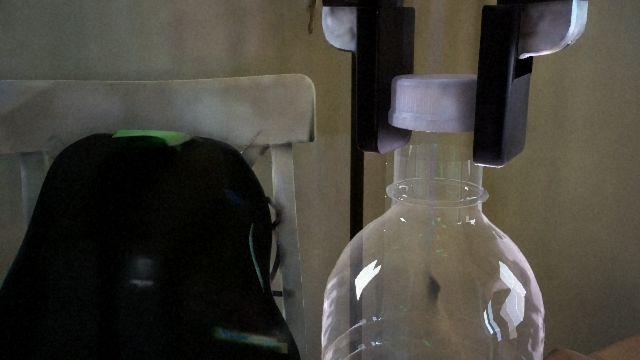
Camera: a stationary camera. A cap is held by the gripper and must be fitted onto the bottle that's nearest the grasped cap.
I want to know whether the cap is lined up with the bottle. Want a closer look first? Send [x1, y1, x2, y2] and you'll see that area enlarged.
[330, 40, 530, 240]
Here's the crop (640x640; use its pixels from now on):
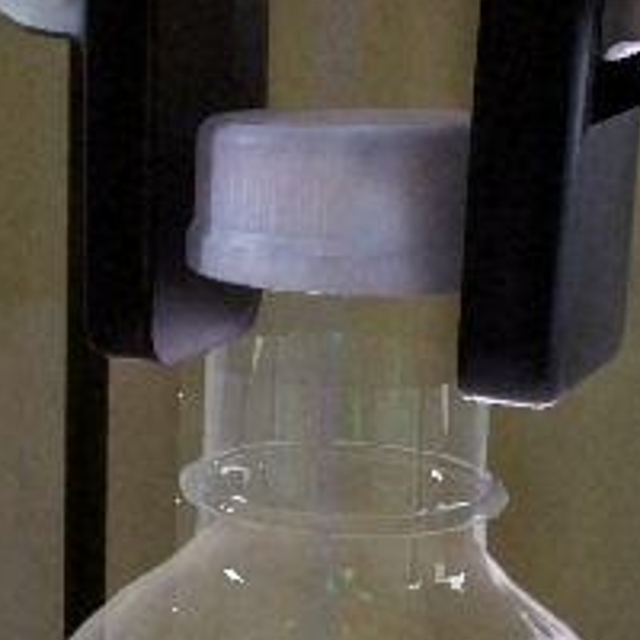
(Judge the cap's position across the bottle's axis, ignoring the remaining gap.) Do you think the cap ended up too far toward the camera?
Yes
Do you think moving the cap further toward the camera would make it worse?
Yes
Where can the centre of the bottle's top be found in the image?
x=341, y=472
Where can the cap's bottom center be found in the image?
x=360, y=267
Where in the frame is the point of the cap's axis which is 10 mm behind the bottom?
x=366, y=144
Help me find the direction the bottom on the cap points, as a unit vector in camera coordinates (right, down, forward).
[0.01, 0.97, 0.25]
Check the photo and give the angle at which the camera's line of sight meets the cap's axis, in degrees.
81°
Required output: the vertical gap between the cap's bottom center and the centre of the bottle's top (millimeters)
17.9 mm
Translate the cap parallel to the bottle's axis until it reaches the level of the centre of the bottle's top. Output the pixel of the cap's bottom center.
x=350, y=479
